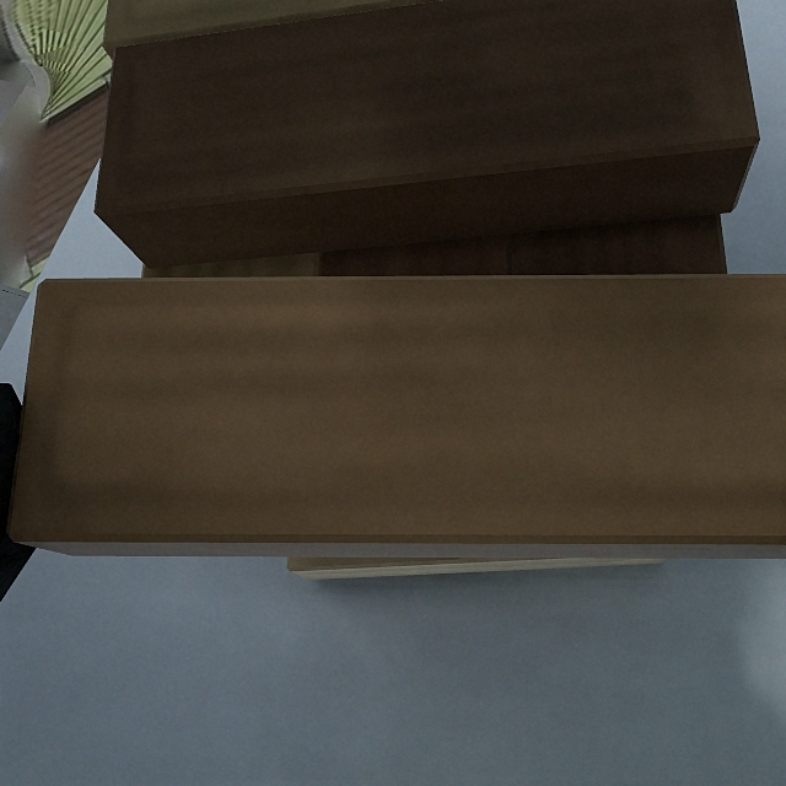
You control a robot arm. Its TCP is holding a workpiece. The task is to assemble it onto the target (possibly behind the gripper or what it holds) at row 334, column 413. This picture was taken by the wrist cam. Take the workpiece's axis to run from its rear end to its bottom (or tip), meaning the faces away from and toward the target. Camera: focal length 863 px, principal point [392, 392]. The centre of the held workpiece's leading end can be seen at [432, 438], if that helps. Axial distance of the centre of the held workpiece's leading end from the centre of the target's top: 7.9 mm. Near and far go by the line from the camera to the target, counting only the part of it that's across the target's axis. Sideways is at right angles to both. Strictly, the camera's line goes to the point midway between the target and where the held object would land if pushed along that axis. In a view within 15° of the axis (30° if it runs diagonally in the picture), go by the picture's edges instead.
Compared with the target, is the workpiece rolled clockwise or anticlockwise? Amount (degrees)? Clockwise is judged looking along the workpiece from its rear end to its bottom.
Clockwise, 1°
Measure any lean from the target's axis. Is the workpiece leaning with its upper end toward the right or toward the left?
Its upper end is leaning toward the right.
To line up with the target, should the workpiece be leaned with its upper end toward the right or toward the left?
Its upper end should be leaned toward the left.
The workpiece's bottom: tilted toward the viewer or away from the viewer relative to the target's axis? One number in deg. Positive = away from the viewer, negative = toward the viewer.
6
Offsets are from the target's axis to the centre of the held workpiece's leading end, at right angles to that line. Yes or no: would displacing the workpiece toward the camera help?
No
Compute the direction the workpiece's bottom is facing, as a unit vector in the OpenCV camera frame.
[0.03, 0.27, 0.96]
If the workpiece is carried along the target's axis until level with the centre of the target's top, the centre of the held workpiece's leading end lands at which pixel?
[443, 459]
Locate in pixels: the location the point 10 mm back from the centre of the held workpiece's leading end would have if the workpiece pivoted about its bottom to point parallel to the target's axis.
[415, 405]
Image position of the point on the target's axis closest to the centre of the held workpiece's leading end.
[400, 304]
